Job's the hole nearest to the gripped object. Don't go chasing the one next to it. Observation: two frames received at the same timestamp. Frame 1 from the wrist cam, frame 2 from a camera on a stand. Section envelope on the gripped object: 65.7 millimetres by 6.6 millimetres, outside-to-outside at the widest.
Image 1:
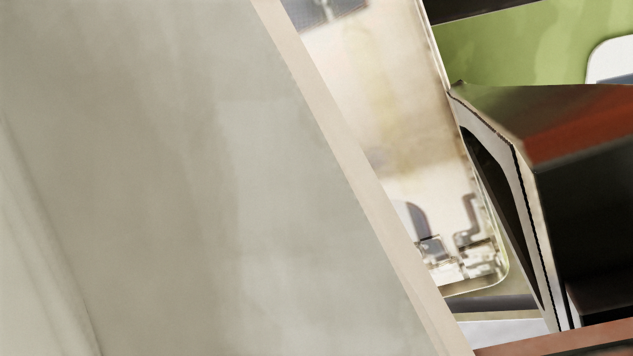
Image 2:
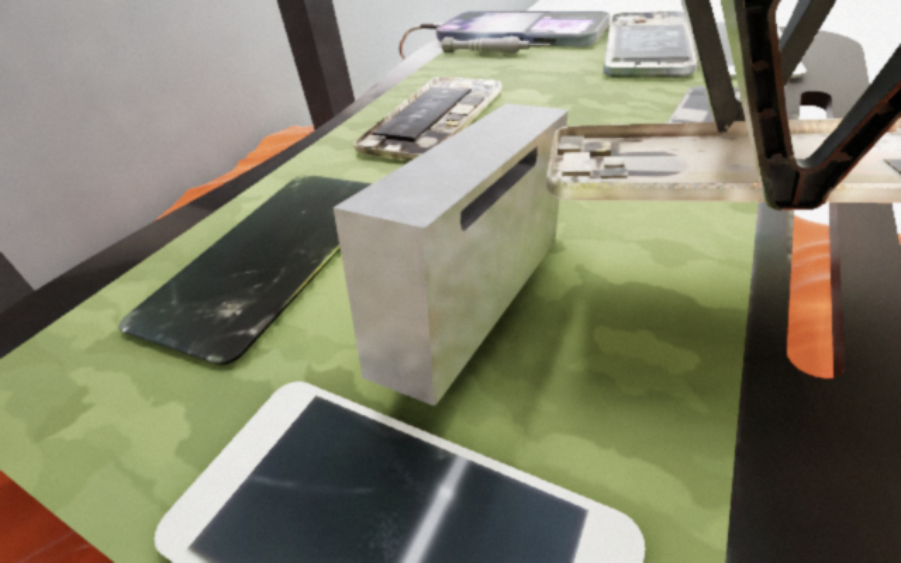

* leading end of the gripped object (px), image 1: (425, 297)
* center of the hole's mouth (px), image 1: (500, 303)
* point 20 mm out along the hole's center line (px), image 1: (501, 264)
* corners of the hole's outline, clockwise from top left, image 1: (410, 300), (590, 290), (600, 306), (412, 315)
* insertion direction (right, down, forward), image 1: [0.19, 0.84, 0.51]
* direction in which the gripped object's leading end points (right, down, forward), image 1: [0.44, 0.75, 0.50]
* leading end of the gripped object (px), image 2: (549, 158)
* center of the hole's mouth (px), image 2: (504, 184)
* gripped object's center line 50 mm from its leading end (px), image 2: (692, 156)
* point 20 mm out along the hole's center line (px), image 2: (560, 193)
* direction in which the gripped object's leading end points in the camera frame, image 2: [-0.97, -0.05, 0.24]
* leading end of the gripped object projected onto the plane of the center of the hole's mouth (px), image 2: (532, 156)
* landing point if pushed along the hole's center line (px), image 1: (426, 309)
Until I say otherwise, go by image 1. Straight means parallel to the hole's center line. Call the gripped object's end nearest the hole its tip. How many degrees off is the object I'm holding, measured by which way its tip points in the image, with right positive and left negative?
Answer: 14°
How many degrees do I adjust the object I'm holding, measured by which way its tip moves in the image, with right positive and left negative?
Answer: -14°
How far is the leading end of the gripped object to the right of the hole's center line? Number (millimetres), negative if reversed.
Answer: -27.2
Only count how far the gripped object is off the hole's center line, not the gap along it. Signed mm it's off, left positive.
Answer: 27.2 mm
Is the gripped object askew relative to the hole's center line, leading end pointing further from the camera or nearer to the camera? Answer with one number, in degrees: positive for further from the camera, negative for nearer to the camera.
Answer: +6
